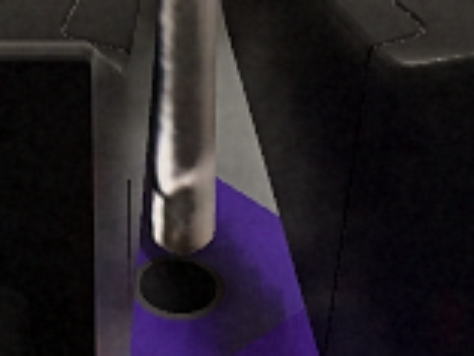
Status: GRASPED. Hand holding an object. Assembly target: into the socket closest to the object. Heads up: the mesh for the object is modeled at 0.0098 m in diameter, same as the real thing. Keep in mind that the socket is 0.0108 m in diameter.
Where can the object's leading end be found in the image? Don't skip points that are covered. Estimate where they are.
(179, 240)

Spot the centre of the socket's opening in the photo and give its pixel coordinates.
(177, 285)

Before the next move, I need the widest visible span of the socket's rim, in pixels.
78 px

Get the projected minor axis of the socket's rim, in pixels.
53 px

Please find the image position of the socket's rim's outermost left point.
(138, 283)

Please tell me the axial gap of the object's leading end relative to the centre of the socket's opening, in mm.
2 mm

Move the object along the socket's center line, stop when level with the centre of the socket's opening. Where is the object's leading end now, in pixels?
(180, 256)

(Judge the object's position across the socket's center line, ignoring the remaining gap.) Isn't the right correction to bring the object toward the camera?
Yes

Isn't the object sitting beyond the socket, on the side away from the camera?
Yes

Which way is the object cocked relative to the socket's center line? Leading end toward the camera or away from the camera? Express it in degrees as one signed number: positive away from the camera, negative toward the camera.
2
